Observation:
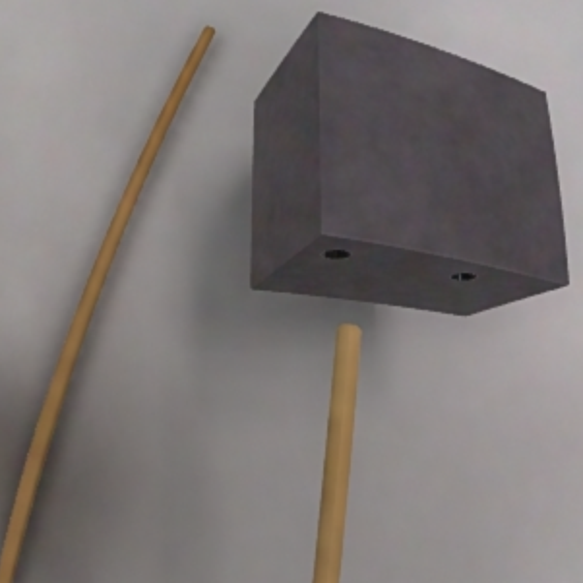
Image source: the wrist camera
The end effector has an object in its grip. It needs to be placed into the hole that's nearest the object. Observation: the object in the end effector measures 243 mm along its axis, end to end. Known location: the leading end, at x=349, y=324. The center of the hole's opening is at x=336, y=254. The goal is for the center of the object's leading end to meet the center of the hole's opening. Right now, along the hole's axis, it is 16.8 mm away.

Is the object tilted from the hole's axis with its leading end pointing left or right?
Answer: right
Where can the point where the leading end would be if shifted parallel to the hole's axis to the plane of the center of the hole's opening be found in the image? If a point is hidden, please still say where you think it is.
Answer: x=348, y=243
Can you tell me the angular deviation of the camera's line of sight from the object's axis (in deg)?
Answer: 88.0°
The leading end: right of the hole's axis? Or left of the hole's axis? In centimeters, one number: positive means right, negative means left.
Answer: 0.24
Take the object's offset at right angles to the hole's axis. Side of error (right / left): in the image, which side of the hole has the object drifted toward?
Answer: Right
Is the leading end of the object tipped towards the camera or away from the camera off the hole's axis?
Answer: towards
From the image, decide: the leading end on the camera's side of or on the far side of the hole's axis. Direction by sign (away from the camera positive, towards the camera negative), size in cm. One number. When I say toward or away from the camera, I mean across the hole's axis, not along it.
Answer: -0.70
